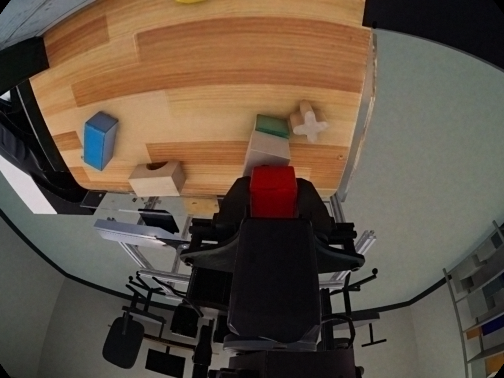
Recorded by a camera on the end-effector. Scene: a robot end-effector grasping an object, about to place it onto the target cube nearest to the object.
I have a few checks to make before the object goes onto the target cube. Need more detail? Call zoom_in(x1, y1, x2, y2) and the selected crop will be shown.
zoom_in(210, 120, 340, 250)
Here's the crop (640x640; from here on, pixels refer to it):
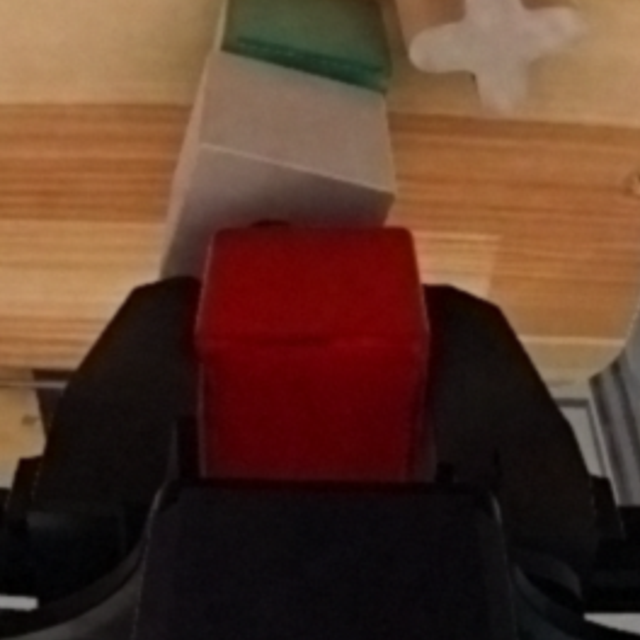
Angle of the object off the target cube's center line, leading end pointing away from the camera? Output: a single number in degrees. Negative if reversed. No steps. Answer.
9
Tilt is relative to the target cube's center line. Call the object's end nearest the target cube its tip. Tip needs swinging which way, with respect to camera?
Toward the camera.
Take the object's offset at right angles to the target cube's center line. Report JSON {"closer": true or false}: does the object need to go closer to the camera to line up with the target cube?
{"closer": true}
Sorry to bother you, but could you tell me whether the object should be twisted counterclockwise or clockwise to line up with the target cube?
Clockwise
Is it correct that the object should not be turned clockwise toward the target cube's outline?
No
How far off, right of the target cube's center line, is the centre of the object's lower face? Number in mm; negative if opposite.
6.0
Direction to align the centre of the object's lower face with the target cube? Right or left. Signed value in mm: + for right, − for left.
-6.0
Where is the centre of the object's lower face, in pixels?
(312, 309)
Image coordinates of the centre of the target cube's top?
(272, 244)
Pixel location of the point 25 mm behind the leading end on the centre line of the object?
(312, 412)
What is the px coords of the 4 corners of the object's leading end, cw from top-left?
(213, 223), (411, 223), (400, 387), (222, 387)
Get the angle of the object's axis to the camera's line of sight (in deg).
33°
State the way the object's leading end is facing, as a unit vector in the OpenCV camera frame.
[0.08, -0.57, 0.81]
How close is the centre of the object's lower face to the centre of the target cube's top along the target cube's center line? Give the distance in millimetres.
5.4 mm
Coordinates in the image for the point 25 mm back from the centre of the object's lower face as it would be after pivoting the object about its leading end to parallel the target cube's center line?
(314, 434)
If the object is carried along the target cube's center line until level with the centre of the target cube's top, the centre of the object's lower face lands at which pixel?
(311, 286)
